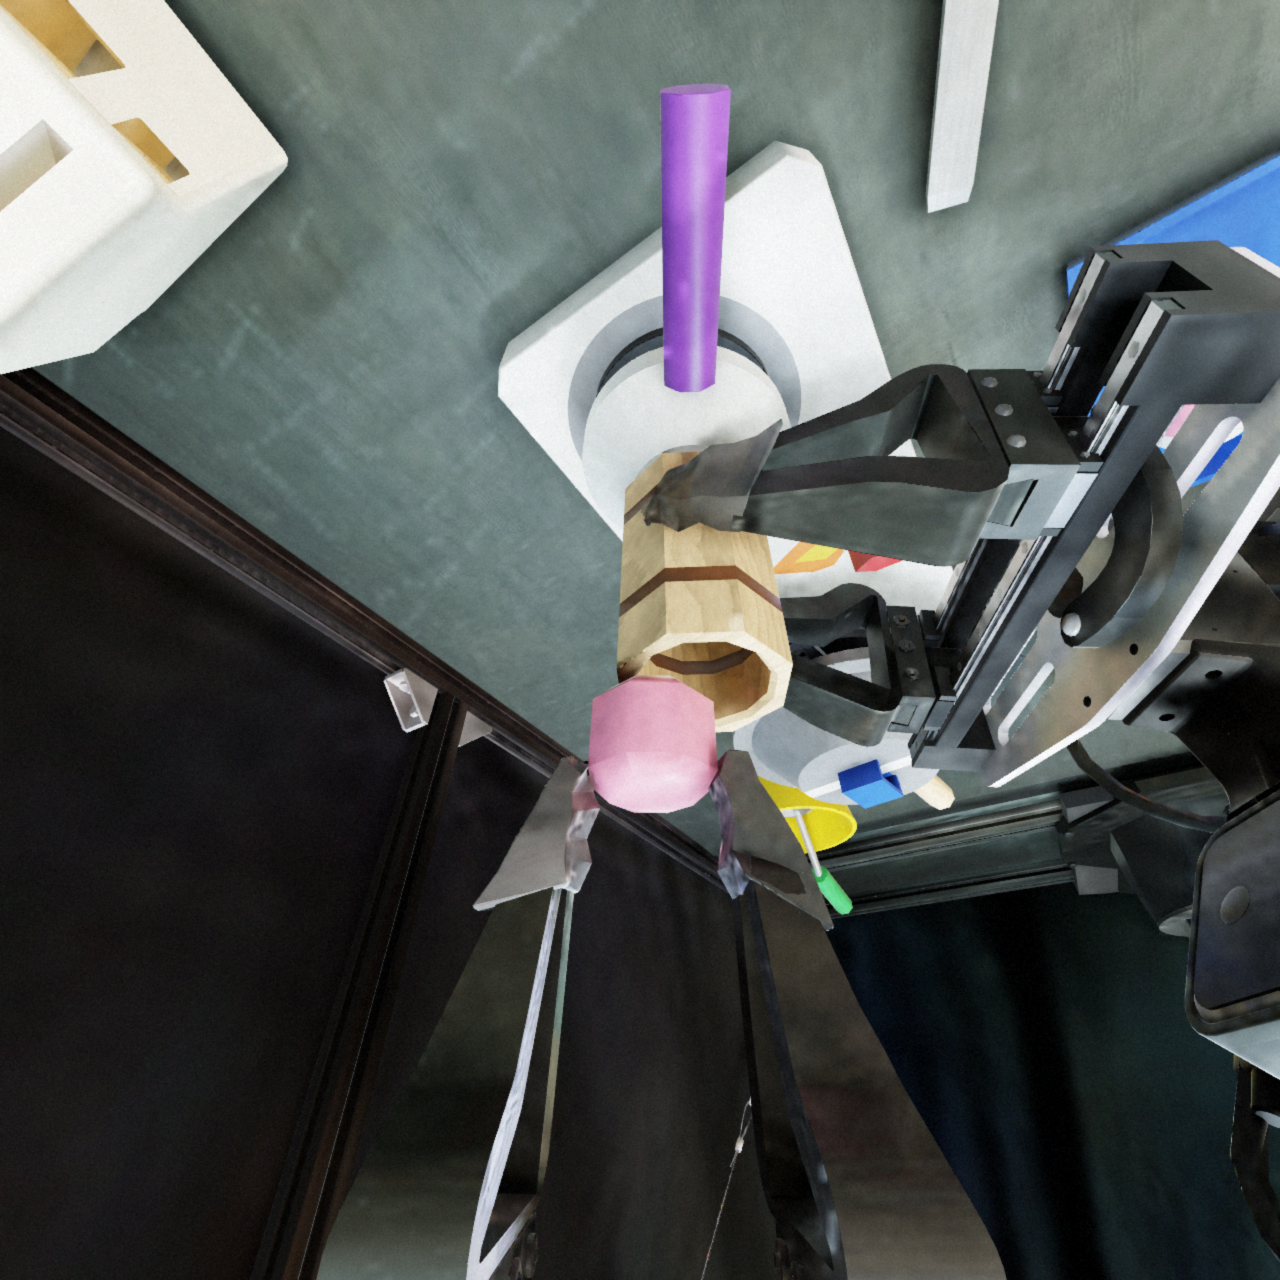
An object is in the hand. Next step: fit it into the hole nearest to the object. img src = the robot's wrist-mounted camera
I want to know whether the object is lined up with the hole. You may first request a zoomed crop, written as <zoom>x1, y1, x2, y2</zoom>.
<zoom>380, 450, 830, 900</zoom>
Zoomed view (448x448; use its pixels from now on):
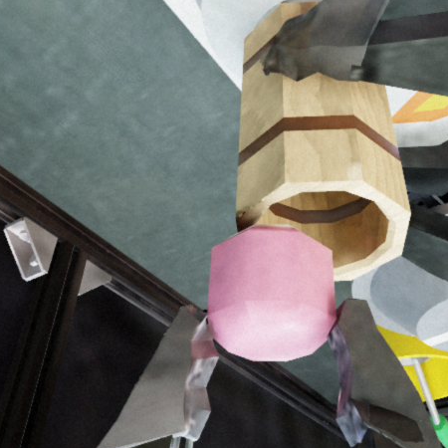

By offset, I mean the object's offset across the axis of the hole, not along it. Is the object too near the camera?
Yes

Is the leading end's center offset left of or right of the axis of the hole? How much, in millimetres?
12.3 mm left

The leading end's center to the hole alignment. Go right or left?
Right

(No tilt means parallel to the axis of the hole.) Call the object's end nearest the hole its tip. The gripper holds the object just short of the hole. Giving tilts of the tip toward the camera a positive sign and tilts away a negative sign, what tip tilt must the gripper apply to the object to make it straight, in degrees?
-5.9°

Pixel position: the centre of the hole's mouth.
[321, 237]

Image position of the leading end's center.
[271, 244]

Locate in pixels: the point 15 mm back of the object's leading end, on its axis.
[270, 303]

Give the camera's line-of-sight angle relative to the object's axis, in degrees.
60.3

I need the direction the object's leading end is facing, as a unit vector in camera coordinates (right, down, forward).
[0.02, -0.82, 0.58]

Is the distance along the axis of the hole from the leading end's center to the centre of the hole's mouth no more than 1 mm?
No

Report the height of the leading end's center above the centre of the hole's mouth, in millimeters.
6.3

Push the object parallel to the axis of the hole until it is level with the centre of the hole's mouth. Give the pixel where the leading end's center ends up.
[271, 222]
